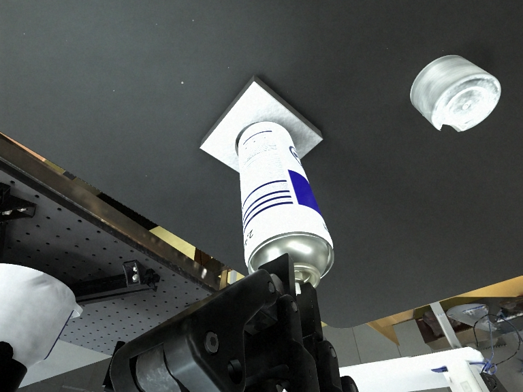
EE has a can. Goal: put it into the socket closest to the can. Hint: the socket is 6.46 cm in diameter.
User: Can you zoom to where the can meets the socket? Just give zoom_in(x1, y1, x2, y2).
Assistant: zoom_in(150, 80, 380, 310)
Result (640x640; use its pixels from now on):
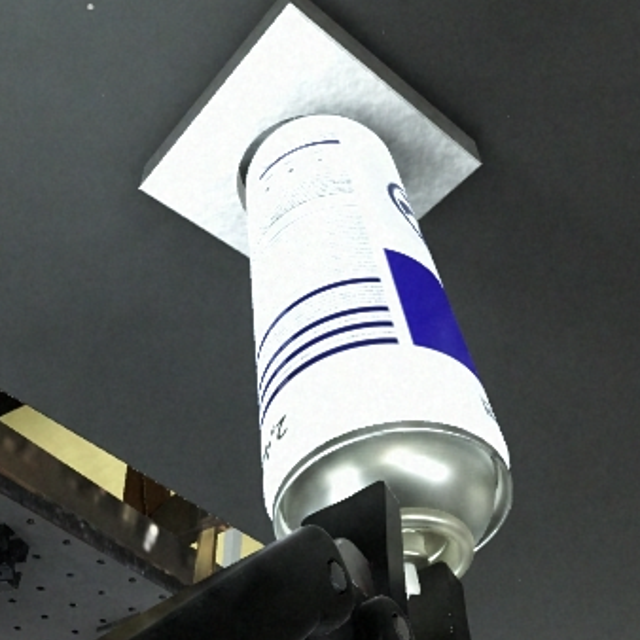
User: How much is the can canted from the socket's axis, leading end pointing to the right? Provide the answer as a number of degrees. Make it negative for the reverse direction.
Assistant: -5
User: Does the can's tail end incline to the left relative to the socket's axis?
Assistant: no
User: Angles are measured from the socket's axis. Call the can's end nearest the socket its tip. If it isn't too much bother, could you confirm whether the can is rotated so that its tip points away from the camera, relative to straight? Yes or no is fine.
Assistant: Yes
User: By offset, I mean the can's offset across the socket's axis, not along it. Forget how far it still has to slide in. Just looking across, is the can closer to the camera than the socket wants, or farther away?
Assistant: closer
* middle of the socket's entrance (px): [314, 185]
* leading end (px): [320, 180]
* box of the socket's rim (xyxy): [237, 114, 391, 247]
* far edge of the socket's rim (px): [316, 247]
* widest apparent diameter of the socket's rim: 155 px
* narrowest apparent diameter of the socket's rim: 132 px
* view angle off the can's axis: 28 degrees
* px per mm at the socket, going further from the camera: 2.0
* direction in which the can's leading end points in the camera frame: [-0.09, -0.61, 0.78]
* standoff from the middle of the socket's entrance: 0.0051 m
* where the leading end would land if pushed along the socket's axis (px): [319, 174]
